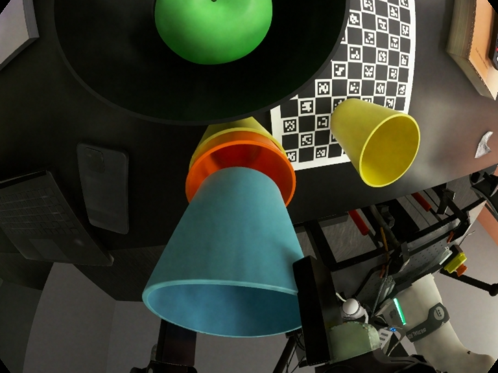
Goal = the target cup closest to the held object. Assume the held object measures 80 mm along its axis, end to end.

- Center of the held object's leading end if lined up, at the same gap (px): (242, 197)
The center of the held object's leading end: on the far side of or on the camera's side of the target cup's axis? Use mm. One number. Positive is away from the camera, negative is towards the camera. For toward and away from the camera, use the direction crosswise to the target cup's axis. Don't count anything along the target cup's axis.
3.6
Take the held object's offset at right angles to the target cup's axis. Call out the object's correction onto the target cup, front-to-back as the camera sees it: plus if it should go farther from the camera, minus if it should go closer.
-3.6 mm
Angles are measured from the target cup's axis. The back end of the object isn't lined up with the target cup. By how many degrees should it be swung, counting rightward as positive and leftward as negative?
+8.0°
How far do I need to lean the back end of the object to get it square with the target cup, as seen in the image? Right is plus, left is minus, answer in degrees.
8.0°
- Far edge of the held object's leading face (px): (243, 229)
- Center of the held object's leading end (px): (239, 201)
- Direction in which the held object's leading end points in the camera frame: [0.02, -0.60, 0.80]
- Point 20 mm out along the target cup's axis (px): (244, 212)
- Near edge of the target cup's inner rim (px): (235, 144)
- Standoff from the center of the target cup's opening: 5.5 mm
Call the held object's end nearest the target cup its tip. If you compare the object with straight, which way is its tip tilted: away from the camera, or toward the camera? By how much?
Away from the camera, 1.5 degrees
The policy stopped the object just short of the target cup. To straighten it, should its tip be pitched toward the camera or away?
Its tip should be pitched toward the camera.
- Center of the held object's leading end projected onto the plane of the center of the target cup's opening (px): (238, 196)
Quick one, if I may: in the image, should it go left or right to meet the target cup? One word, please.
right
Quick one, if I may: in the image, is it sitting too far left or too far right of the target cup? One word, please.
left
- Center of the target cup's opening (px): (241, 192)
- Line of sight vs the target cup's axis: 39.1°
